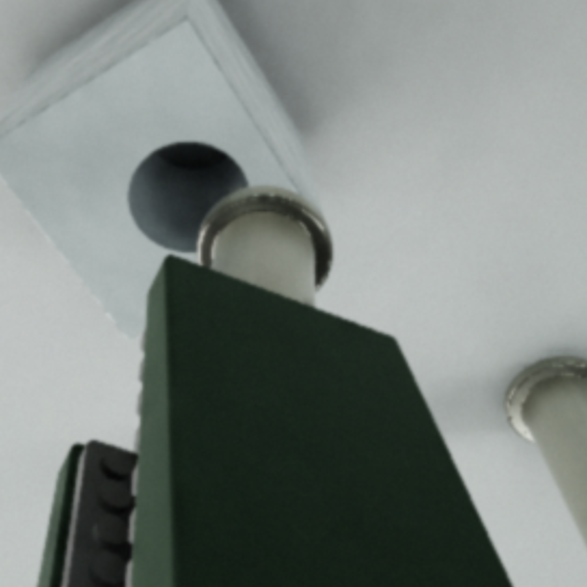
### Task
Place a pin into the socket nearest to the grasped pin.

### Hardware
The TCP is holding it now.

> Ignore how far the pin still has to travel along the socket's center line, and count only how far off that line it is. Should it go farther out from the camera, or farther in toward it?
Farther out from the camera, 7.3 mm.
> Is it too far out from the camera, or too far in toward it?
Too far in toward the camera, 7.3 mm.
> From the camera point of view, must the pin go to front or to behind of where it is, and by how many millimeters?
To behind, 7.3 mm
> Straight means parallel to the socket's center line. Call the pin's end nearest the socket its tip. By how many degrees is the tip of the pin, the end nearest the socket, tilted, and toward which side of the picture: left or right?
5° to the right
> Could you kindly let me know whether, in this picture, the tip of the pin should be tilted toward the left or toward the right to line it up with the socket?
The tip should be tilted toward the left.
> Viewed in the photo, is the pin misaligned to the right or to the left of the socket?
Right
